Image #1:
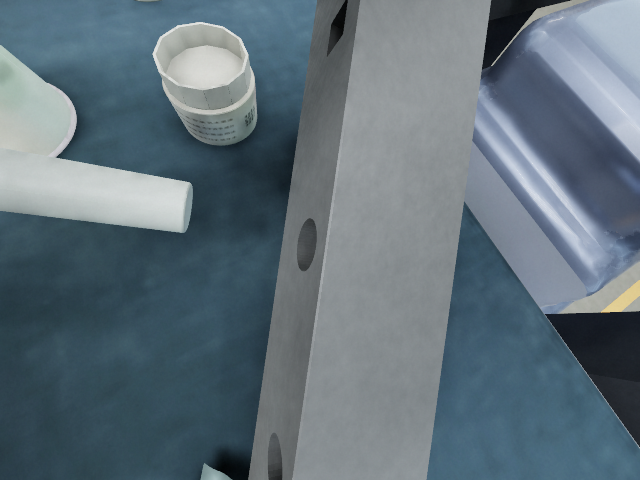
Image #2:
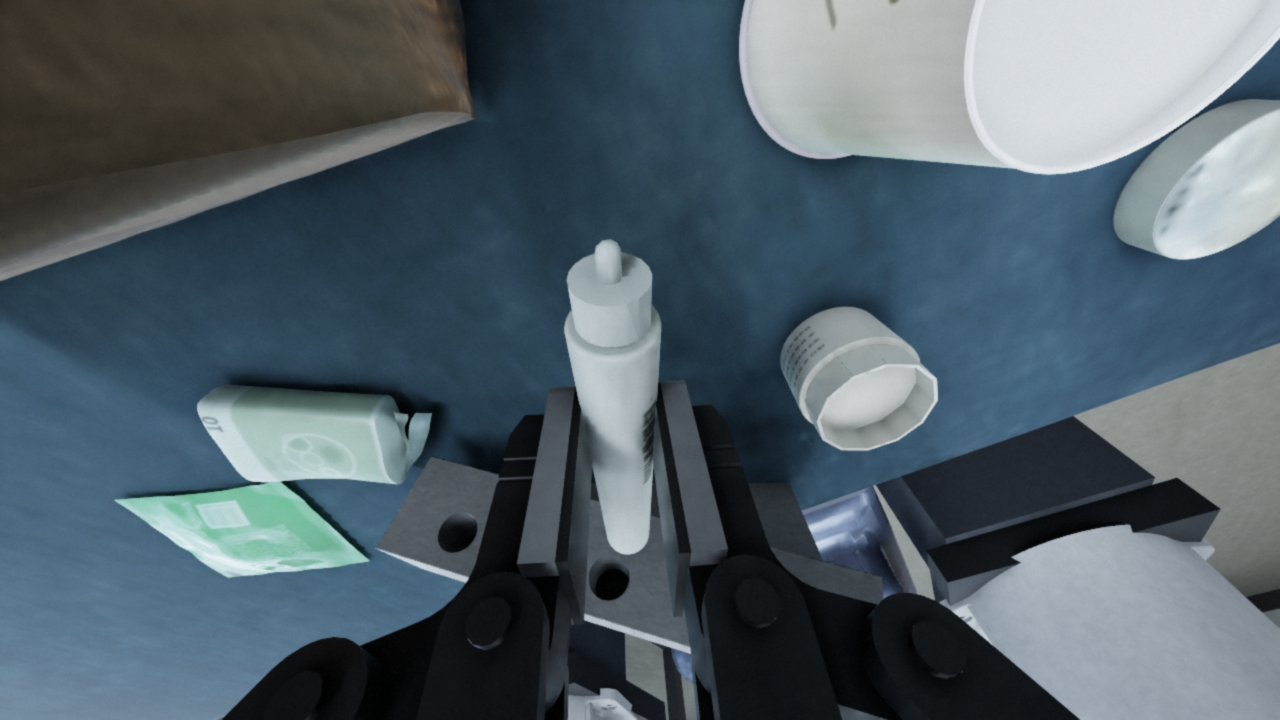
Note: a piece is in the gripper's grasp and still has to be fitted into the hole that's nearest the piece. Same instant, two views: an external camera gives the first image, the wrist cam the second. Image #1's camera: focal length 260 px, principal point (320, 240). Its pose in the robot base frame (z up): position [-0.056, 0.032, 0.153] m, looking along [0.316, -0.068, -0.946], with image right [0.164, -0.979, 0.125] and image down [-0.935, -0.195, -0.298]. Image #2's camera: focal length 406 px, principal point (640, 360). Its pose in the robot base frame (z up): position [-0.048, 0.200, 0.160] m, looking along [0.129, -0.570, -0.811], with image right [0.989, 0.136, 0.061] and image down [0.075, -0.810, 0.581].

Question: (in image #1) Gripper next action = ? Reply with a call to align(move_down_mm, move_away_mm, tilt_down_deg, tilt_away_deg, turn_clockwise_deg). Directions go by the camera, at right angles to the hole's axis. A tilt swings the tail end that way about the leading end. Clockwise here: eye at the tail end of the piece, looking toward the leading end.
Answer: align(5.7, -10.9, -1, -3, 0)
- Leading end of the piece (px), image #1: (188, 208)
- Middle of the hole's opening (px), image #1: (305, 244)
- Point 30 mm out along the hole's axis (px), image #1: (201, 230)
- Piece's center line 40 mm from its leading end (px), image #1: (8, 180)
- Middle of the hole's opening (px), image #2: (609, 576)
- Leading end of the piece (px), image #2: (628, 532)
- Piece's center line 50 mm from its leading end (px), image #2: (623, 473)
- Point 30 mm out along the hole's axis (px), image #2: (603, 562)
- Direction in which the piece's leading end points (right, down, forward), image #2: [0.00, 0.64, 0.77]
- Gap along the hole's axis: 34.6 mm
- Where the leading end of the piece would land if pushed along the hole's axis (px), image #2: (630, 553)
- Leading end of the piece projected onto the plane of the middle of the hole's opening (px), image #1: (297, 226)
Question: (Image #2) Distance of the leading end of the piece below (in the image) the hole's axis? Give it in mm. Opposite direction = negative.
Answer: -8.9
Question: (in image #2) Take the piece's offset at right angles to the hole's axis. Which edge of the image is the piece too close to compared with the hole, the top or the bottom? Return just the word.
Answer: top
